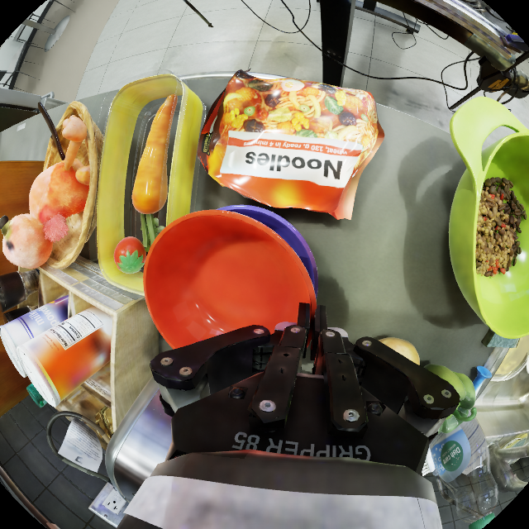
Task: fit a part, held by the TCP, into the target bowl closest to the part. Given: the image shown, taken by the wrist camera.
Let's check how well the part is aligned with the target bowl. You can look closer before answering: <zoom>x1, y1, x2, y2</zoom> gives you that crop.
<zoom>70, 150, 310, 390</zoom>
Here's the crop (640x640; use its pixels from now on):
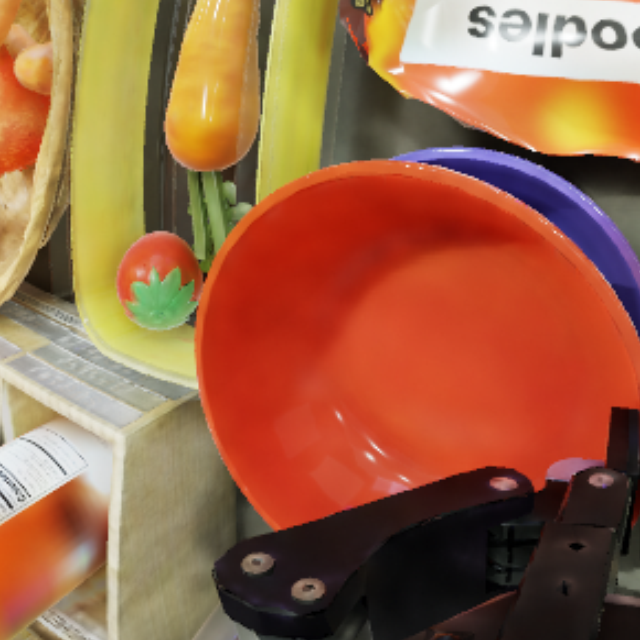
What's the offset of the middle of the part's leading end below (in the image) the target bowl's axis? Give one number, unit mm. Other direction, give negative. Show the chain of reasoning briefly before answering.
Leading end at (450,361), target bowl at (454,354)
Gap along the axis ≈ 6.0 mm
Pushed straight in, it lands at (456,355)
Its miss has a component of 1.1 px toward the bottom of the picture
Scale that way ≈ 2.73 px/mm
Offset = 1.1 / 2.73 = 0.4 mm
So: 0.4
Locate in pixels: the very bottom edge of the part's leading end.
(457,475)
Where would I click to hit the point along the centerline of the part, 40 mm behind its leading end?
(403,412)
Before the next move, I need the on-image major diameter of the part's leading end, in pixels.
266 px
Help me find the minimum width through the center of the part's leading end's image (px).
231 px
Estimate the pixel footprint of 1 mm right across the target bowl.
2.8
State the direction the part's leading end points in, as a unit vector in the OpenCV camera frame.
[0.24, -0.29, 0.93]
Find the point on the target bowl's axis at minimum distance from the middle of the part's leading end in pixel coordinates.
(449,359)
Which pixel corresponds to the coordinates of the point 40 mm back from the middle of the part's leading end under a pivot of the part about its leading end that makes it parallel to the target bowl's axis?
(405,407)
